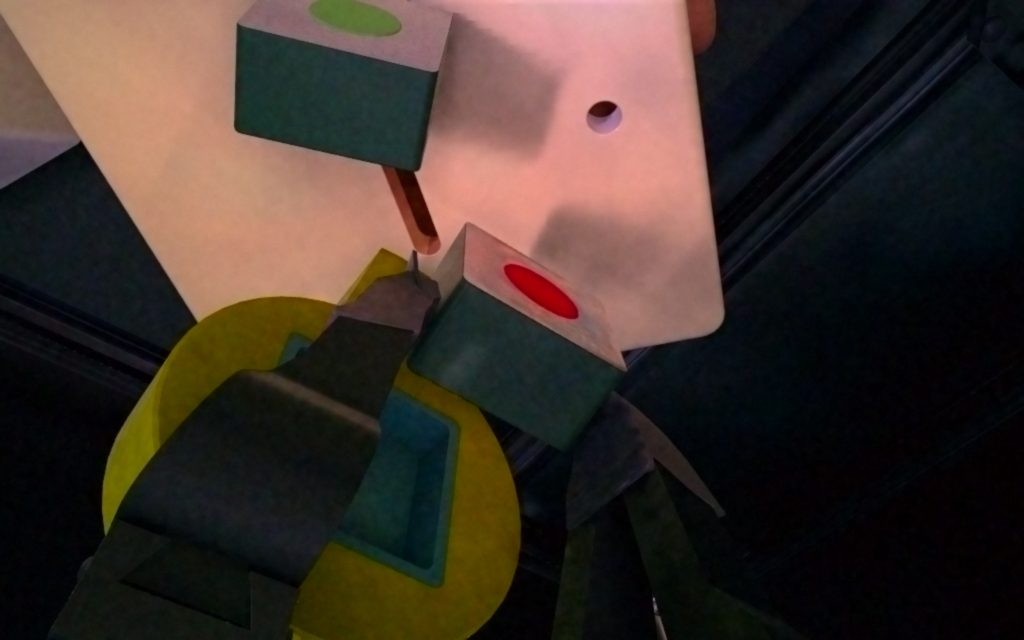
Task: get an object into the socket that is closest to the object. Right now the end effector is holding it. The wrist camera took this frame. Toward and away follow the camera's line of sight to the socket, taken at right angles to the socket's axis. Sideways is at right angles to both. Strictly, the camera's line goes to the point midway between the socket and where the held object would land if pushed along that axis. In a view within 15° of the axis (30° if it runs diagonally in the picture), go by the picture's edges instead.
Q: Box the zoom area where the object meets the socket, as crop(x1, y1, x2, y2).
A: crop(150, 140, 650, 640)
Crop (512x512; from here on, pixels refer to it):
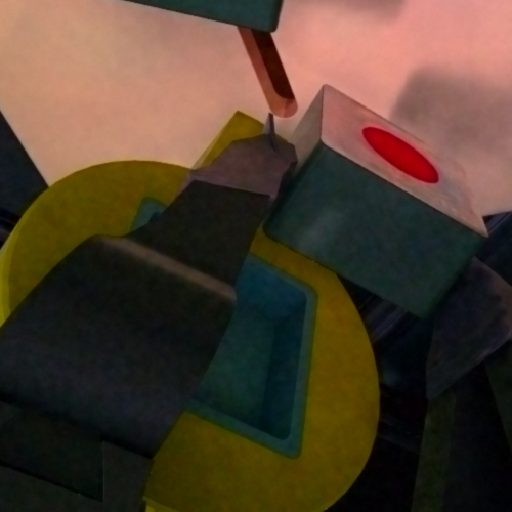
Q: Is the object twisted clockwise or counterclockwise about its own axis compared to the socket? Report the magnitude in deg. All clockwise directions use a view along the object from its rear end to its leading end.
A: Clockwise, 4.9°
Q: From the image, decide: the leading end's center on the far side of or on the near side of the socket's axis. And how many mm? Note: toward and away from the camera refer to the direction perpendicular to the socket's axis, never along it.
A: Far side, 21.9 mm
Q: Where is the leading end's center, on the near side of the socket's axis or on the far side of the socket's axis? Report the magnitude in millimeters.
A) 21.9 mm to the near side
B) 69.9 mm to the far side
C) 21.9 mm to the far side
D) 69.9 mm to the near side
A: C
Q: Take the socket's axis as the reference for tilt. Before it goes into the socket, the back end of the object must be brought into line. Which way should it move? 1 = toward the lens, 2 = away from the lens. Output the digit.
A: 1
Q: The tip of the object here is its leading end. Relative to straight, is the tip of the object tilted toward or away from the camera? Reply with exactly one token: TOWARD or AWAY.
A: TOWARD
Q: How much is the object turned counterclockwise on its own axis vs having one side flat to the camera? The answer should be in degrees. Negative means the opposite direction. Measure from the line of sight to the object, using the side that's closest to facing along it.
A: 15.6
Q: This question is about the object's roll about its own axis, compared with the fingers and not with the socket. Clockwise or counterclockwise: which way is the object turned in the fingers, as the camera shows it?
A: clockwise
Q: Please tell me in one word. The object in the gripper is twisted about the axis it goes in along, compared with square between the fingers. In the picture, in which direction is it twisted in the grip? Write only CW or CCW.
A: CW
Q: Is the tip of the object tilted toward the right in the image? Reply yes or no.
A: yes
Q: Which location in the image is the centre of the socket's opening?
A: (217, 319)
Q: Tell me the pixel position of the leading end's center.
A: (344, 235)
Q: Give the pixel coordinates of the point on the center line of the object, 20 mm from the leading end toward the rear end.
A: (397, 160)
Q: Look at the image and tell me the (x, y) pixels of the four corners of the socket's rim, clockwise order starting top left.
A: (153, 208), (307, 293), (288, 443), (97, 354)
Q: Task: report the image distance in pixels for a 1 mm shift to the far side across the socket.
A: 3.6
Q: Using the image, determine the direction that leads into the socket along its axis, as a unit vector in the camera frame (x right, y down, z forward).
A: [-0.61, 0.62, 0.50]
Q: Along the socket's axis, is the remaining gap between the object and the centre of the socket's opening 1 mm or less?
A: No
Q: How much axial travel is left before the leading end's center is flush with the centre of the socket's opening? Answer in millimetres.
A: 20.8 mm
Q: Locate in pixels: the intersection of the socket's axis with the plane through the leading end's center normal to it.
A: (275, 259)
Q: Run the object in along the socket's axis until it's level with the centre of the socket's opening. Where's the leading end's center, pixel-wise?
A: (288, 290)
